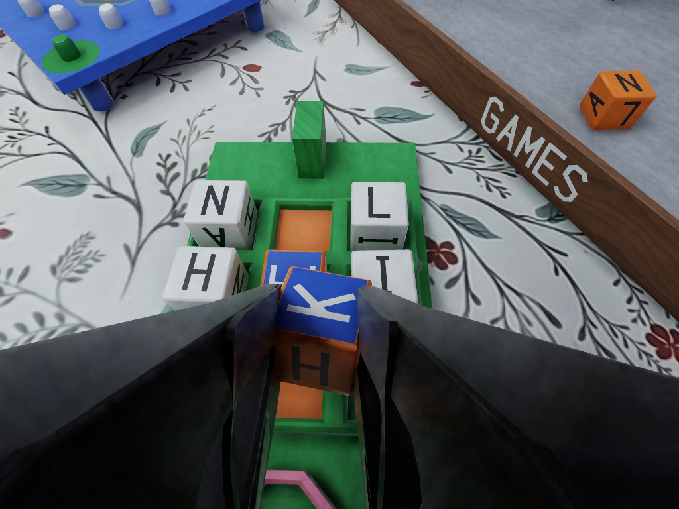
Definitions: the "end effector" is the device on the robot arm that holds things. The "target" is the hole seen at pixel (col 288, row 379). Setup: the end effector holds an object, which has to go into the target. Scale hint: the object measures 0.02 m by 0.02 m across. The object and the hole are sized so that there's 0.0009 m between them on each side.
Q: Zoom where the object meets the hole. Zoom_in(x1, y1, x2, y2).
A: zoom_in(240, 260, 480, 500)
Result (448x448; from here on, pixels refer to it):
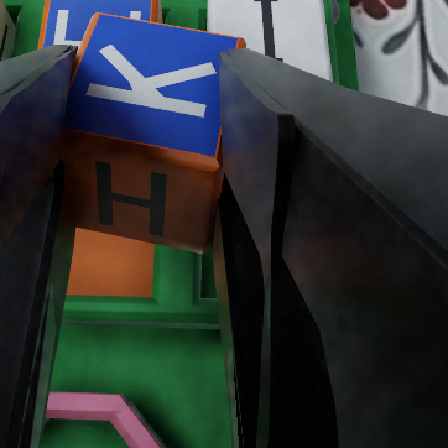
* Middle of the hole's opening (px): [90, 223]
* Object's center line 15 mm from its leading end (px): [151, 105]
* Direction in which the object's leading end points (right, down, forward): [-0.05, 0.73, 0.68]
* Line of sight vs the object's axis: 32.4°
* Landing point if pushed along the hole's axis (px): [159, 218]
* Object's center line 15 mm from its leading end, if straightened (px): [141, 138]
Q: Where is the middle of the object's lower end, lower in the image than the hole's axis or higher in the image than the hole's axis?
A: Higher
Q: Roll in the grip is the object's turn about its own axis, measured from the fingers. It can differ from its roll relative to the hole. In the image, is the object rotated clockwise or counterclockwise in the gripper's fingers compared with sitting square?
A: clockwise
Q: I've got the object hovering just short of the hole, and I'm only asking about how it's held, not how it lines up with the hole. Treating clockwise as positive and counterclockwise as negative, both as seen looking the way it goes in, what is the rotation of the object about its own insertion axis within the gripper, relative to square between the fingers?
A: 11.9°
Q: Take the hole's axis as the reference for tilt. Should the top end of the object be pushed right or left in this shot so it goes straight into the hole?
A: Left.
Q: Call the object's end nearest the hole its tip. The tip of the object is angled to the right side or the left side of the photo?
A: It is angled to the left side.
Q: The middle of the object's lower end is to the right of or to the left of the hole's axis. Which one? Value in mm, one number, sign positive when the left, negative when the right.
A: -12
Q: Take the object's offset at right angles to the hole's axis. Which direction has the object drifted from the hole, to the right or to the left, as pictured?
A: It has drifted to the right.
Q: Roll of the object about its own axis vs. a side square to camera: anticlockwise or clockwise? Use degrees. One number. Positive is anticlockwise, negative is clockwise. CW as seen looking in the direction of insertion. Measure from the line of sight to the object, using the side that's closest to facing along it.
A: -11.8
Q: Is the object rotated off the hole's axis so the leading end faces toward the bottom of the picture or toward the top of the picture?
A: Down
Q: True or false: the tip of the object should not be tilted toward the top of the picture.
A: False
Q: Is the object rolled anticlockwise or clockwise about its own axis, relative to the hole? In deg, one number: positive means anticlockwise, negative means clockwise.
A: -9.7
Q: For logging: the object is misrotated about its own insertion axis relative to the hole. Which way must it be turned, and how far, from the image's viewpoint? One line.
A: counterclockwise 9.7 degrees
